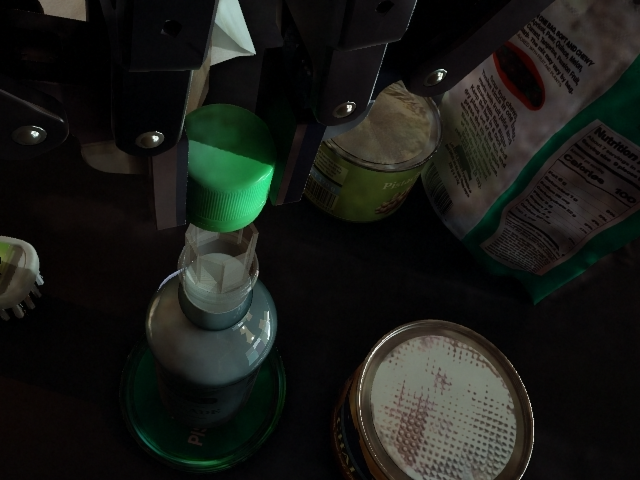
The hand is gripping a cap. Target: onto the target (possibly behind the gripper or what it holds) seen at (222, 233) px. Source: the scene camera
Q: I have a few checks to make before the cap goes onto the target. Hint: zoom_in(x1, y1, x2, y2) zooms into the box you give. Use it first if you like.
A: zoom_in(120, 100, 330, 310)
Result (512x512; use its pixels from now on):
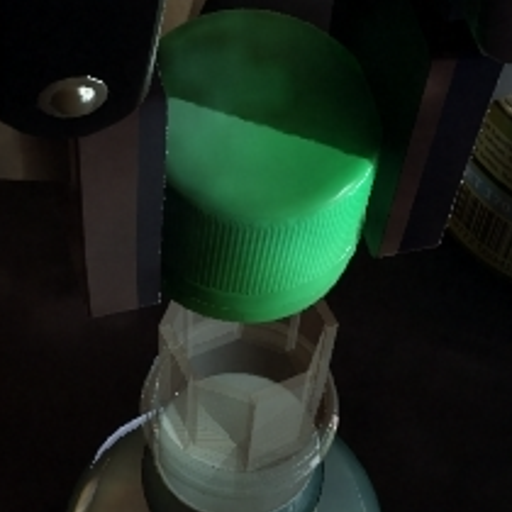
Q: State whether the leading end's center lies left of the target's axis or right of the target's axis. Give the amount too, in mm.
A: Left, 2.0 mm
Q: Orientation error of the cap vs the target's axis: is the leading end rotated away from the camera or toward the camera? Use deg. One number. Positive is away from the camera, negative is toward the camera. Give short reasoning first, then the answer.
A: If it were straight, the cap would be seen about 34° from end-on
It's seen about 29° from end-on
Its top leans 34 - 29 = 5° toward the camera, so its leading end points away from the camera
So: 5
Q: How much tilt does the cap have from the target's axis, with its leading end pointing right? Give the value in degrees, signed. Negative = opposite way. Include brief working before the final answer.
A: Leading end at x=242, y=222
20 mm back along its center line: x=255, y=122
If it were straight, that would be at x=252, y=108
The difference has a component of 4.7 px right
At about 10.38 px/mm, that's 4.7 / 10.38 = 0.5 mm
Its top leans asin(0.5 / 20) = 1° that way, so its leading end points left
So: -1
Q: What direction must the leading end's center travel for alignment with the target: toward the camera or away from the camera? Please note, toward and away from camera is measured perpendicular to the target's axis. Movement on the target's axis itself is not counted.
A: Toward
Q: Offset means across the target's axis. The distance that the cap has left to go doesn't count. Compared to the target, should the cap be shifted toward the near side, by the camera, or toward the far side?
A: Toward the near side, 5.8 mm.
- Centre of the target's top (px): x=249, y=325
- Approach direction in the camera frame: [-0.20, 0.49, 0.85]
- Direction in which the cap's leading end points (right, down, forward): [-0.22, 0.41, 0.88]
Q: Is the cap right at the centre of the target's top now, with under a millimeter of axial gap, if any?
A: No
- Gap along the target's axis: 12.5 mm
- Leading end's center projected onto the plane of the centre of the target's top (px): x=237, y=282
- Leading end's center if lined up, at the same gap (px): x=256, y=268
